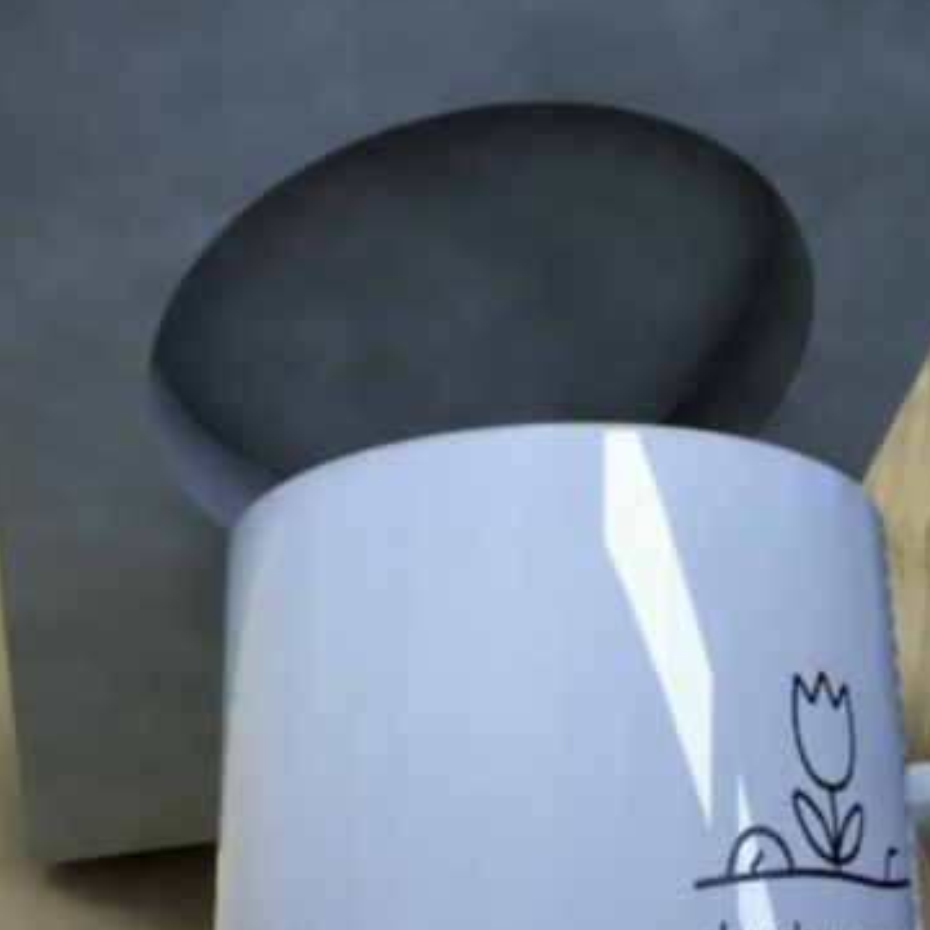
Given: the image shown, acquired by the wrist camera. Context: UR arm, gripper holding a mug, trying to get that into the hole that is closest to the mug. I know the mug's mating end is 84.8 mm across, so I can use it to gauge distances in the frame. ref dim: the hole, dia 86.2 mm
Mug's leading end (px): (560, 552)
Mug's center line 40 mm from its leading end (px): (570, 876)
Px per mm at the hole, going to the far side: 5.2
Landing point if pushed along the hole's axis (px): (535, 467)
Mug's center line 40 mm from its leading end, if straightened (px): (642, 837)
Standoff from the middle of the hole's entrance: 14.9 mm
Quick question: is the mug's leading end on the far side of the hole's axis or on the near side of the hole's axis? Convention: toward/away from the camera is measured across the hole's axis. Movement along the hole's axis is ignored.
Far side
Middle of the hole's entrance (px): (500, 378)
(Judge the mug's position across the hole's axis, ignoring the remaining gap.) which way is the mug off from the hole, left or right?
right
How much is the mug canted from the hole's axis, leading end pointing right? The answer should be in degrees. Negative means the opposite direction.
14
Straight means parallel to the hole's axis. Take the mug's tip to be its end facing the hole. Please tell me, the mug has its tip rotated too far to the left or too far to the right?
Too far to the right.
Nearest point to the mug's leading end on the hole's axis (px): (524, 465)
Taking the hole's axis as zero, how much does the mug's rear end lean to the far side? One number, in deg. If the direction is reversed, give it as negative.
15
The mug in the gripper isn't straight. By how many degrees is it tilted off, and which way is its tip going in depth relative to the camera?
15°, tip toward the camera
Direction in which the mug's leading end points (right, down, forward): [-0.05, -0.87, 0.49]
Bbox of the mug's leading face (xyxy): [228, 418, 880, 641]
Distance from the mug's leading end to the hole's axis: 19.7 mm
